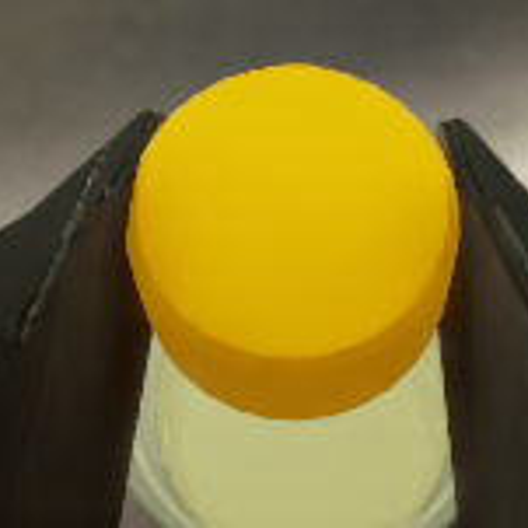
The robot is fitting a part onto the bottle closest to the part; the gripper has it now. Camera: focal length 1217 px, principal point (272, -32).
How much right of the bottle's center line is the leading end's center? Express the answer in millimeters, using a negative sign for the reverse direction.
-0.5
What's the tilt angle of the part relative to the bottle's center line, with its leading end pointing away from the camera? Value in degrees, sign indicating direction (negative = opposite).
-6
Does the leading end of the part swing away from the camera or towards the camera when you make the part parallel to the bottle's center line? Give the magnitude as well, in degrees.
6 degrees away
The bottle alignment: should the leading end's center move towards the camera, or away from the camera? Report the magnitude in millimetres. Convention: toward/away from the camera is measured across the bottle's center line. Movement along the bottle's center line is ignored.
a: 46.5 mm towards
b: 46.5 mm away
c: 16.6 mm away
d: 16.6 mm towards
c
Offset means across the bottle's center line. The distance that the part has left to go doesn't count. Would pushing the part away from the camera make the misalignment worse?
No
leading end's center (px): (294, 264)
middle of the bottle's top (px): (296, 162)
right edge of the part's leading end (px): (447, 261)
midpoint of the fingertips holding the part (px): (298, 103)
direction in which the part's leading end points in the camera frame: [0.03, 0.58, 0.82]
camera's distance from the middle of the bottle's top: 15.3 cm
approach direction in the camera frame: [0.02, 0.48, 0.88]
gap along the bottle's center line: 14.3 mm
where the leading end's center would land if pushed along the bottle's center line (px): (294, 297)
